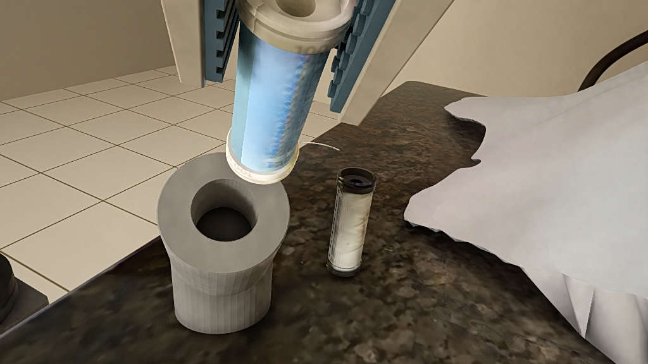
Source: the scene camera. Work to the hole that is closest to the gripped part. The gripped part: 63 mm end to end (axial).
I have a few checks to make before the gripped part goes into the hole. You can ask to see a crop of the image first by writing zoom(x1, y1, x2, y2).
zoom(90, 0, 430, 340)
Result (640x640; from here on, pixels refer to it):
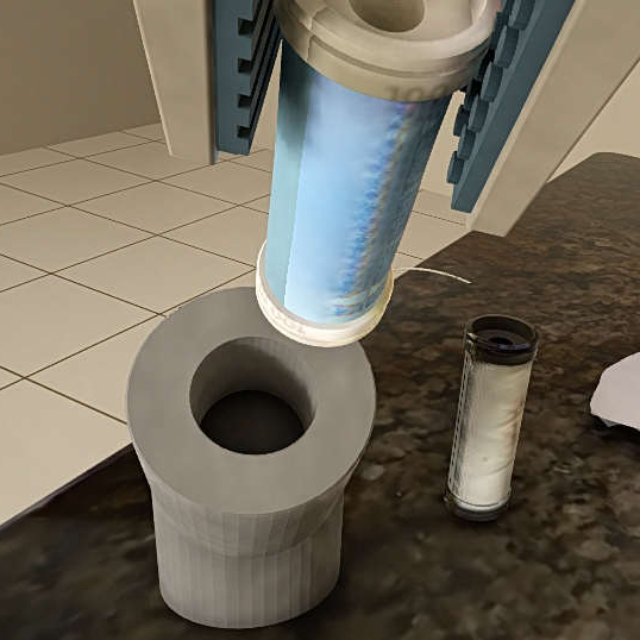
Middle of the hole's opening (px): (255, 393)
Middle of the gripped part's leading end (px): (323, 288)
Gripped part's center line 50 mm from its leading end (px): (374, 54)
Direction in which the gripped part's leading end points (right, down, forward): [-0.23, 0.40, 0.88]
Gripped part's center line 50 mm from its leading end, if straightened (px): (374, 56)
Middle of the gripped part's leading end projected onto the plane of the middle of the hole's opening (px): (306, 362)
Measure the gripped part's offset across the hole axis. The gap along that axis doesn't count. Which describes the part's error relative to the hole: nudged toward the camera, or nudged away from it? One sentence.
It's nudged away from the camera.
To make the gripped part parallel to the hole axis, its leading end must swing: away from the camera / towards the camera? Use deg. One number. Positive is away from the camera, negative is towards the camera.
0
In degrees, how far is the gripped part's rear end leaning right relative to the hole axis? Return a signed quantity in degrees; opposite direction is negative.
0
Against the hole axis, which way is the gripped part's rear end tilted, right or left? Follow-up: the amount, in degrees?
0°
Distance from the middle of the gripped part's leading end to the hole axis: 11 mm
